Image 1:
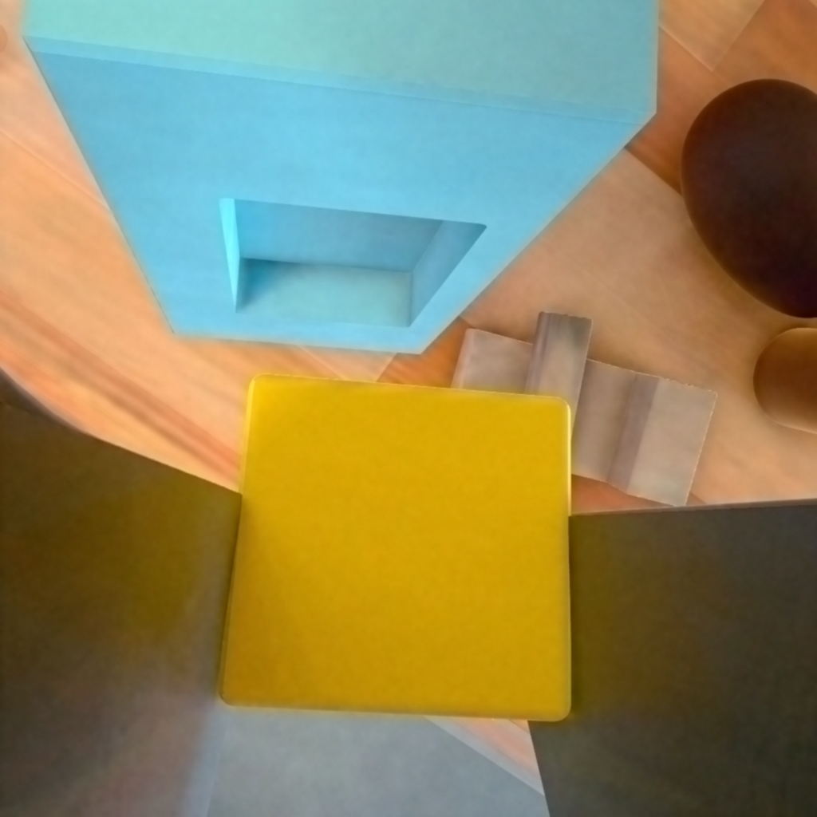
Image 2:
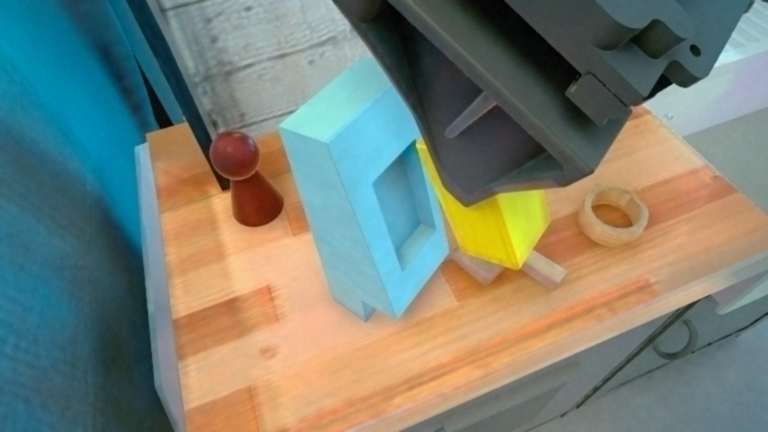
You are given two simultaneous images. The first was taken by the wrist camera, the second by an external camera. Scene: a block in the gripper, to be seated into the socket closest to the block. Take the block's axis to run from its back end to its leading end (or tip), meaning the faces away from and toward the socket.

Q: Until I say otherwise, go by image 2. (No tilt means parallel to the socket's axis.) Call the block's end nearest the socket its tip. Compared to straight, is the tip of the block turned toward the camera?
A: No
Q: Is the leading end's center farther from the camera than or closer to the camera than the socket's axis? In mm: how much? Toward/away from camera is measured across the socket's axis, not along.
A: closer, 16.7 mm
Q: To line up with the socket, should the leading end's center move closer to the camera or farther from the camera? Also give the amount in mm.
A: farther, 16.7 mm
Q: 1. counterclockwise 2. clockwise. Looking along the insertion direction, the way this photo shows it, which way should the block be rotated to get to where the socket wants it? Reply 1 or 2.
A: 2
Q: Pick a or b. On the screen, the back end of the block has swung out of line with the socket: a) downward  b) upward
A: b
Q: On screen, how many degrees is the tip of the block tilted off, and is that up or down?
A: 5°, down
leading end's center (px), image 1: [384, 459]
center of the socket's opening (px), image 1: [336, 278]
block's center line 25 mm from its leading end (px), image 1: [371, 677]
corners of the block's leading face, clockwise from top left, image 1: [249, 368], [573, 395], [461, 510], [269, 497]
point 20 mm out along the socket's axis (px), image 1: [327, 411]
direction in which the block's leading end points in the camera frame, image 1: [0.05, -0.96, 0.29]
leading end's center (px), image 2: [459, 179]
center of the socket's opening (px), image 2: [408, 210]
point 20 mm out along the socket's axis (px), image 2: [443, 224]
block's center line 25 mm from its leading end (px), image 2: [514, 191]
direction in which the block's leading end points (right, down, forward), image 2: [-0.70, -0.22, 0.68]
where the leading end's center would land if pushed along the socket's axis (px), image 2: [404, 162]
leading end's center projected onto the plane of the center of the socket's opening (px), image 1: [397, 231]
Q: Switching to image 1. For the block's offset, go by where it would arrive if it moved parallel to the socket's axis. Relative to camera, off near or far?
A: Near
